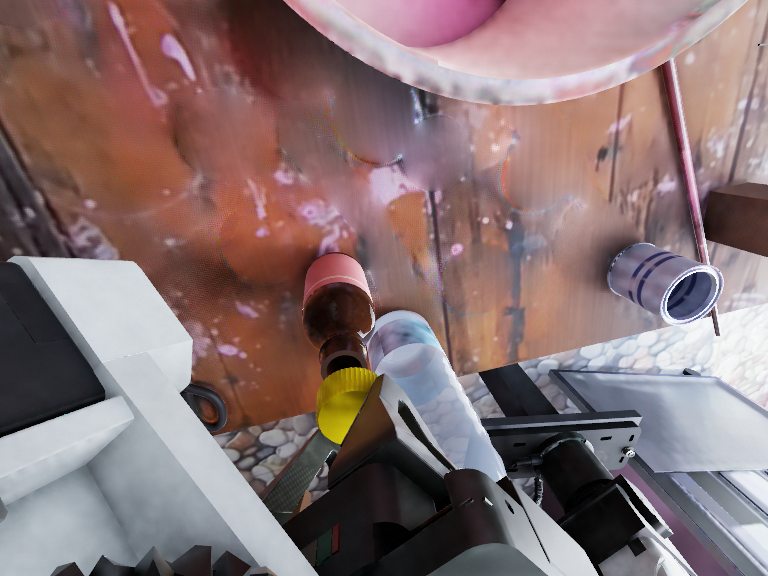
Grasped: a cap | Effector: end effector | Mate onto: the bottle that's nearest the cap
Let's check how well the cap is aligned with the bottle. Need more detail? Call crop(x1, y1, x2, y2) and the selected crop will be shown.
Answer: crop(250, 250, 450, 450)
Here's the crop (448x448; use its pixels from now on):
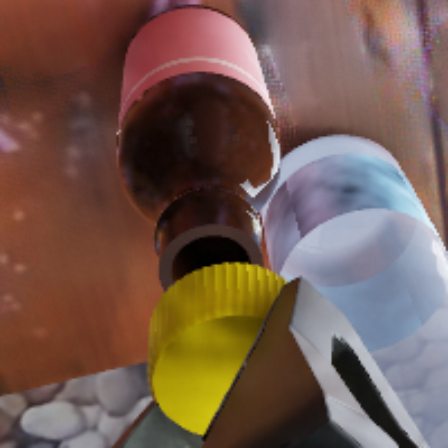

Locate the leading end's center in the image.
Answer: [229, 327]

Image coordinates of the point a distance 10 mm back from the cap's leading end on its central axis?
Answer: [231, 363]

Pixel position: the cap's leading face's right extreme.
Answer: [307, 317]

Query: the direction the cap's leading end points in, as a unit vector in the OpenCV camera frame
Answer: [-0.13, -0.40, 0.91]

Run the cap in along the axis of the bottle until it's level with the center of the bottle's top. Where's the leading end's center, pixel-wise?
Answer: [217, 232]

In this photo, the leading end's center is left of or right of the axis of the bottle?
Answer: Right

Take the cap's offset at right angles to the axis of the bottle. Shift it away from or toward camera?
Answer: Away

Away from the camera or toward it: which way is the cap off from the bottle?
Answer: toward
